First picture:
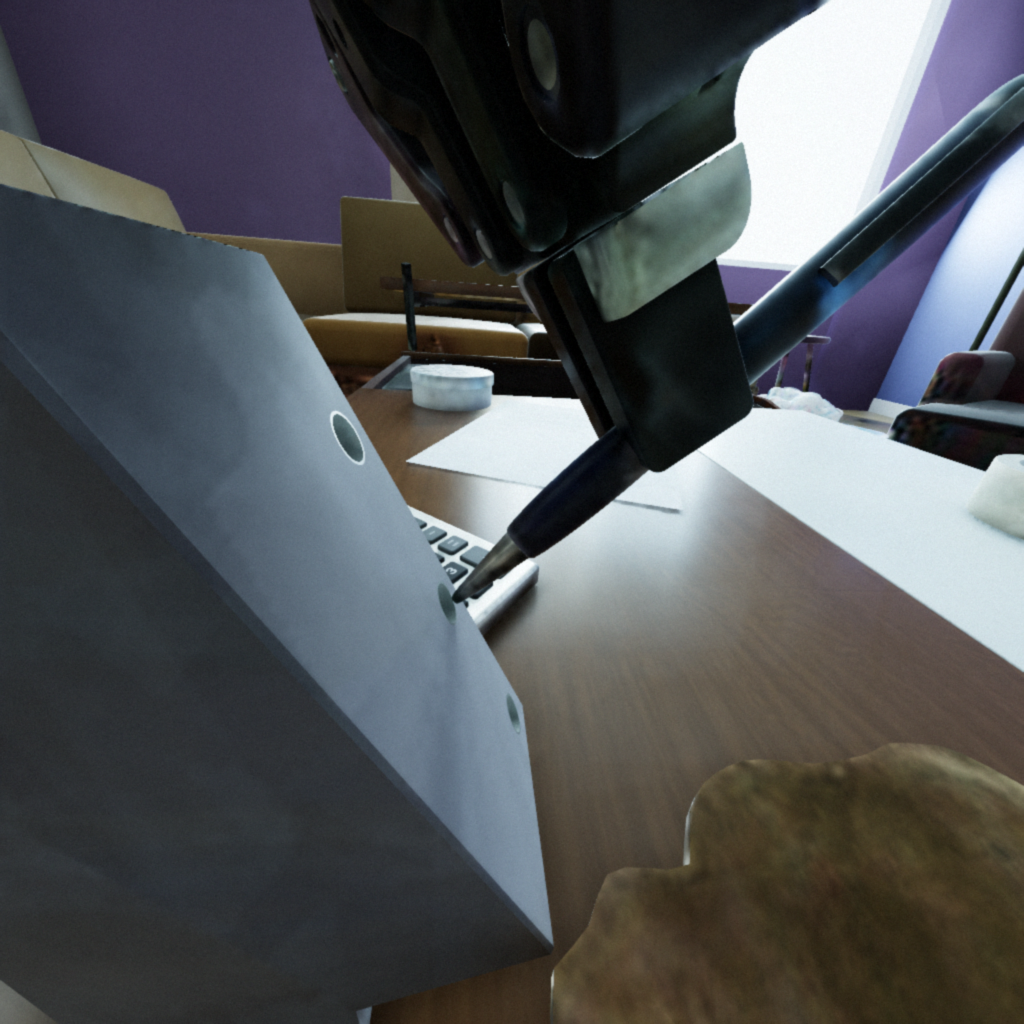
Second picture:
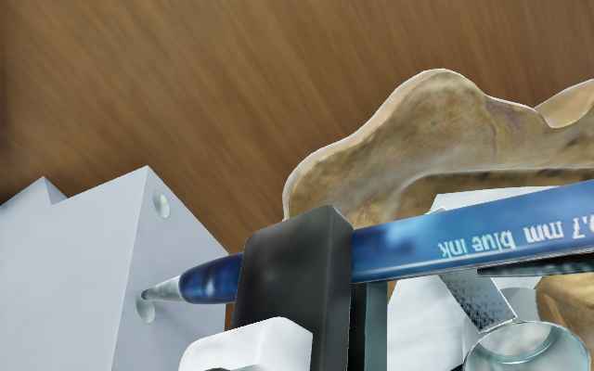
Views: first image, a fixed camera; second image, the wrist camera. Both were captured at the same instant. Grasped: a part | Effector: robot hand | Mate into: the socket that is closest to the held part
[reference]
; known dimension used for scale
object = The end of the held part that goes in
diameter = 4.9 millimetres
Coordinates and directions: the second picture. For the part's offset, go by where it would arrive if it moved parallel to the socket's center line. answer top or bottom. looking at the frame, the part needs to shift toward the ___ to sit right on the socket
bottom
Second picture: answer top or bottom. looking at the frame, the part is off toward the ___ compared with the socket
top
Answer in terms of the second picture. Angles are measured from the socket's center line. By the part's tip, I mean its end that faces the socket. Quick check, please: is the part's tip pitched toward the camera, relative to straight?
No
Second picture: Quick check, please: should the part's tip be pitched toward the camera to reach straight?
Yes
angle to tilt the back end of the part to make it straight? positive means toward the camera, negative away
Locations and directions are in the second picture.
-19°
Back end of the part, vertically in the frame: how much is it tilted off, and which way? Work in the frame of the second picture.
6°, down
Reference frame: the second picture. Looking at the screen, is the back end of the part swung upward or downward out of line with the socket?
downward
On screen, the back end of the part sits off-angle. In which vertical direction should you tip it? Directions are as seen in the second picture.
Up
